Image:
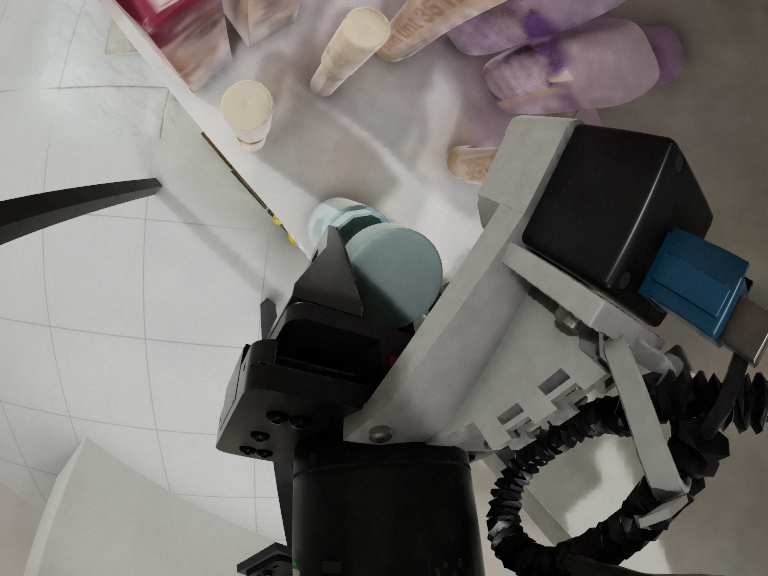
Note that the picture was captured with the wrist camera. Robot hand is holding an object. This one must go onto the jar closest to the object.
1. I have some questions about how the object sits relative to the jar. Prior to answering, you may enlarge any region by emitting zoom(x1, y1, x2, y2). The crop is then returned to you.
zoom(280, 170, 470, 360)
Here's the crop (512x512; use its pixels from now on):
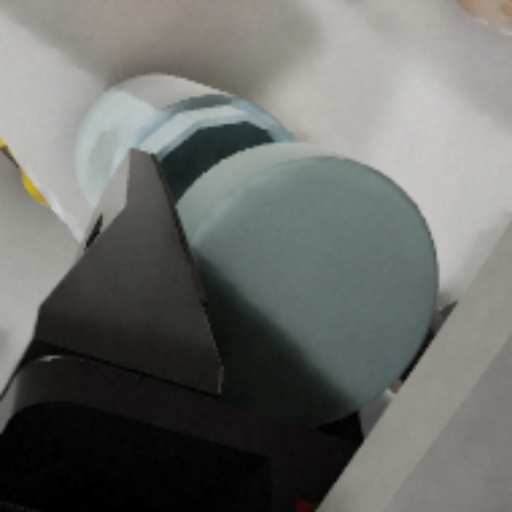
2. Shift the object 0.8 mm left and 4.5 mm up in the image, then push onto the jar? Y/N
Yes. It's already straight, so go ahead.
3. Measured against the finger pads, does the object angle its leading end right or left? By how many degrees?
Left, 1 degree
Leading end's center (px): (279, 270)
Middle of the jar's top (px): (232, 212)
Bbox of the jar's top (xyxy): [136, 115, 322, 305]
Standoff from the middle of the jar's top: 23.2 mm
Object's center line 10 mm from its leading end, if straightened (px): (301, 288)
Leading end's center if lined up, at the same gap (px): (274, 243)
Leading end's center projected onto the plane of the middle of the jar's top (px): (236, 235)
